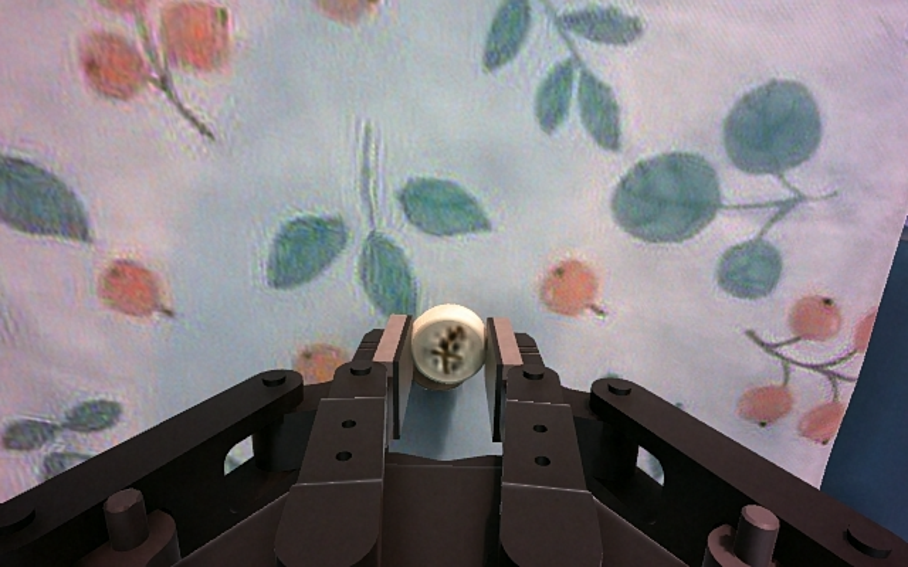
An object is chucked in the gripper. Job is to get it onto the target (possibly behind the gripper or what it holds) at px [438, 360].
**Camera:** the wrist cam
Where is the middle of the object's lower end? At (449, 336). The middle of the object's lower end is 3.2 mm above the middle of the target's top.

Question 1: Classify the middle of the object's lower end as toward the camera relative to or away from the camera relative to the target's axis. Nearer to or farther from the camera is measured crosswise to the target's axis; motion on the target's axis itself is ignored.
toward
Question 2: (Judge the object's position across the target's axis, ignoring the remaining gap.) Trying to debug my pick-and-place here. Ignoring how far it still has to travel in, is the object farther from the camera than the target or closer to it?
Closer
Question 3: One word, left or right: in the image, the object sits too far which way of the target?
right
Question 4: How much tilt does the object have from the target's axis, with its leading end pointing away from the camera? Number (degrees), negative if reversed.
-5.2
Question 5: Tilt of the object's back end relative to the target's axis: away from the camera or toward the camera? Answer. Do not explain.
away
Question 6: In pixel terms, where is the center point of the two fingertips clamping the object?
(448, 353)
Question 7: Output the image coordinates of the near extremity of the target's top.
(442, 327)
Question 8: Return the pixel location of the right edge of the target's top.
(473, 365)
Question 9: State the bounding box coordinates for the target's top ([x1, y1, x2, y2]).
[403, 327, 473, 392]
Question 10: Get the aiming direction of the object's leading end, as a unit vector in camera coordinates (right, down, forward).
[0.02, -0.36, 0.93]
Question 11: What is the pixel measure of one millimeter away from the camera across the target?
2.7
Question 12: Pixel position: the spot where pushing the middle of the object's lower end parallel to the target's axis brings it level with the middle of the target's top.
(450, 332)
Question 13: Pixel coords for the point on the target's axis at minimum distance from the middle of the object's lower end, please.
(438, 365)
